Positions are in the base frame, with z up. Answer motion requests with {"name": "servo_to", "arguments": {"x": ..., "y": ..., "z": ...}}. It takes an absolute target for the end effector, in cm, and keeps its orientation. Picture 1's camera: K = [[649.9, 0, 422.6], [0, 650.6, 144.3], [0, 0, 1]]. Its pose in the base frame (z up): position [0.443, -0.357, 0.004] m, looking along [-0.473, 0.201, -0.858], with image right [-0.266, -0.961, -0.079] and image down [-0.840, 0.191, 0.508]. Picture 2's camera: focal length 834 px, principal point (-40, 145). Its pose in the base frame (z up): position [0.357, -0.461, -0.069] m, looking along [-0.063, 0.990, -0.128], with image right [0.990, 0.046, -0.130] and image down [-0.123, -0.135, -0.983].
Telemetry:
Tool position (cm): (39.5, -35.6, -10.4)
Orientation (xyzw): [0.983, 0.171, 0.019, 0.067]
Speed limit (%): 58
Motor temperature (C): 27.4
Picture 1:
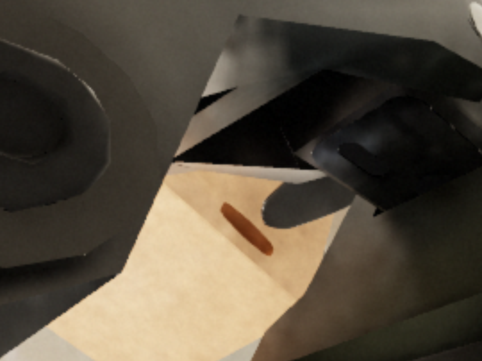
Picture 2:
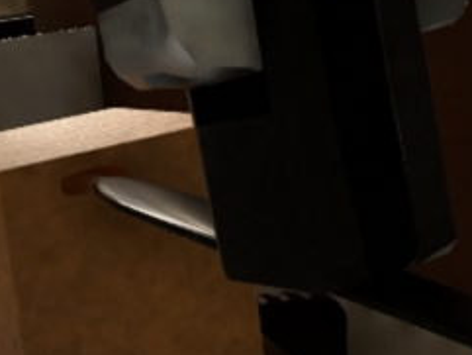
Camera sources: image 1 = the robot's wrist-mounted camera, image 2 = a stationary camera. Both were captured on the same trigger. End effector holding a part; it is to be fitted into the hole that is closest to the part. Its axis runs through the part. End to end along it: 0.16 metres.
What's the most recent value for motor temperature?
27.4 C

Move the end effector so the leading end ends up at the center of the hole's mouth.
{"name": "servo_to", "arguments": {"x": 39.4, "y": -35.1, "z": -10.4}}
